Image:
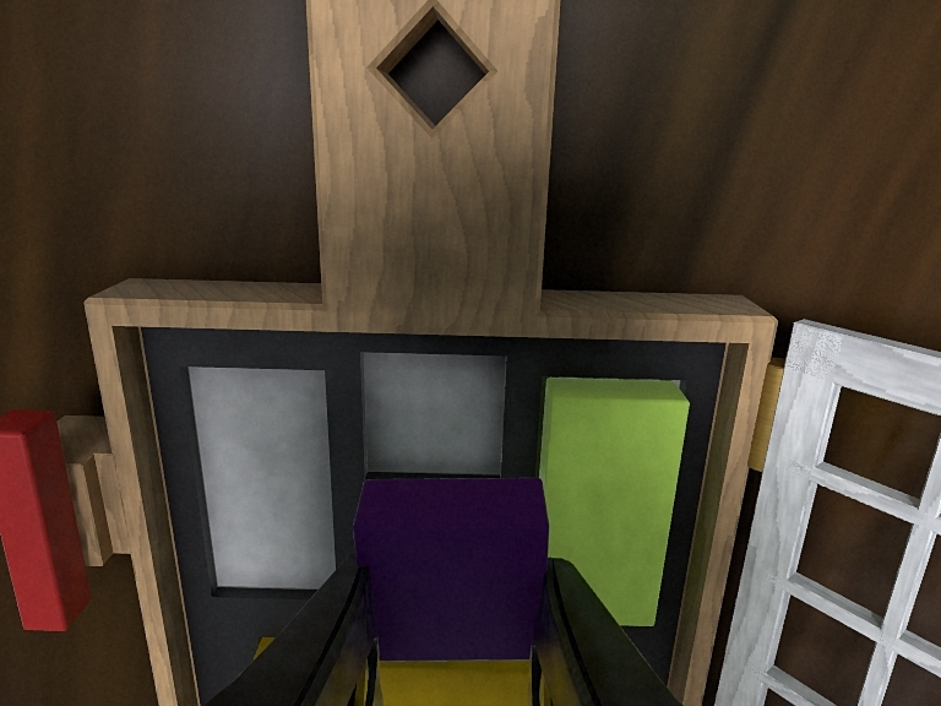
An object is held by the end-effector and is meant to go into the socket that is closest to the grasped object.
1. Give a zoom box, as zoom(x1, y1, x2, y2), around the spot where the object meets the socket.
zoom(180, 226, 660, 706)
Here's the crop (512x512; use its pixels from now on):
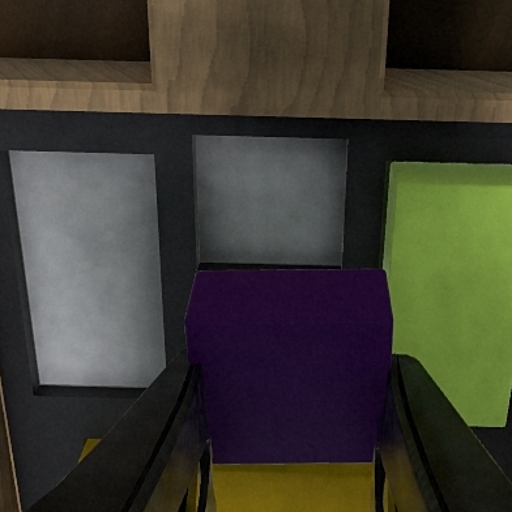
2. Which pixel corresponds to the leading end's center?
[293, 340]
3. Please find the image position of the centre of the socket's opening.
[269, 207]
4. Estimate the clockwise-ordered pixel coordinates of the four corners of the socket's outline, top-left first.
[191, 134], [348, 138], [342, 275], [196, 271]
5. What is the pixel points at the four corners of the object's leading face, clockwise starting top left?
[195, 268], [386, 266], [380, 404], [210, 406]
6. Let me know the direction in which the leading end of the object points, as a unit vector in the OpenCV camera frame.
[0.00, -0.44, 0.90]
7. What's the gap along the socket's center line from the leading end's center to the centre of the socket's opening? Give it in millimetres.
35.2 mm
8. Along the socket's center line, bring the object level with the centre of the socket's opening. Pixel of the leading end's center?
[298, 230]
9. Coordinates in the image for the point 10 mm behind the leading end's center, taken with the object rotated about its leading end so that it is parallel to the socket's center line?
[290, 385]
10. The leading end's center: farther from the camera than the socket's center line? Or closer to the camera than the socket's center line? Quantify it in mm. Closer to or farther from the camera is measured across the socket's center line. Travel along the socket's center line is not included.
farther, 4.4 mm
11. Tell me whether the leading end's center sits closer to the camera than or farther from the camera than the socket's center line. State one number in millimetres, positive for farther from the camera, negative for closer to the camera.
+4.4
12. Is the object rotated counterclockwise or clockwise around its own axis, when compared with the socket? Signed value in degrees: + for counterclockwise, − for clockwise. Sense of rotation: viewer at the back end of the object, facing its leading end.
+2
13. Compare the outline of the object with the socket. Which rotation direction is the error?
Counterclockwise
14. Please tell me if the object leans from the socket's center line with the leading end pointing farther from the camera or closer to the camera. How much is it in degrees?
closer, 6 degrees
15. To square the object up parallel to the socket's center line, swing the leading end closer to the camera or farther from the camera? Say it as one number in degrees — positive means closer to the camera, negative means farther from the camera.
-6
